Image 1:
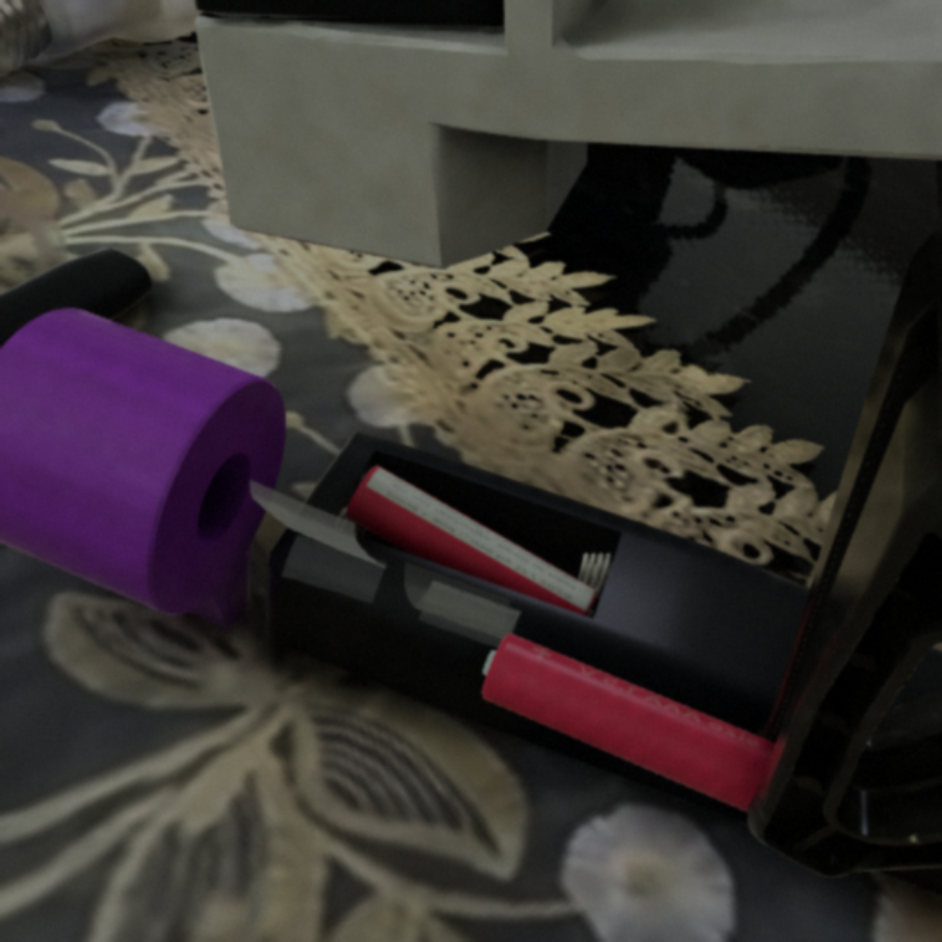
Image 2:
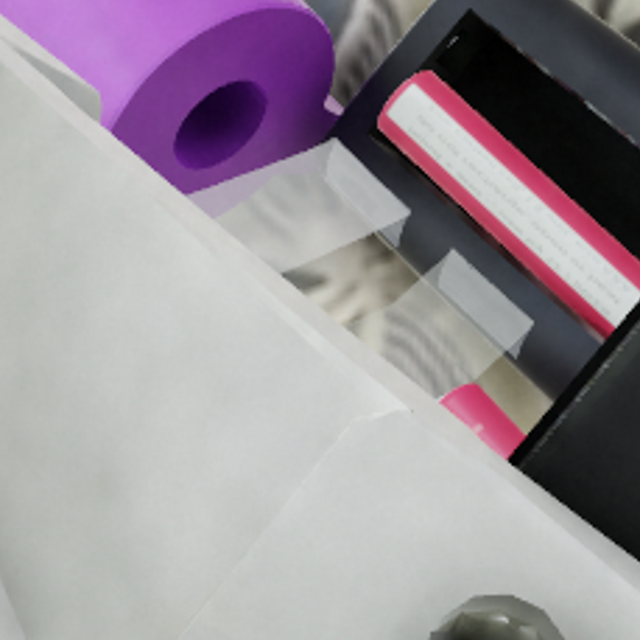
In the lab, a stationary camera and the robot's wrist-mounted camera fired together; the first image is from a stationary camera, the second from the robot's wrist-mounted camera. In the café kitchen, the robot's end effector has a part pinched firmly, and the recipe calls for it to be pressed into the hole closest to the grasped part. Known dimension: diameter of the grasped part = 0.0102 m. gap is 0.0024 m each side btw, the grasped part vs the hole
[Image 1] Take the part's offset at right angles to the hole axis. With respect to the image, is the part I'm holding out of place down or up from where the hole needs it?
down

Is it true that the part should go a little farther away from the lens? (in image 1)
No

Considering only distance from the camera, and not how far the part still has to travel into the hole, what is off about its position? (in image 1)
It is too far from the camera

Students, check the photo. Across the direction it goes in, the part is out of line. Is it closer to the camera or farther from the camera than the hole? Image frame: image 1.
Farther
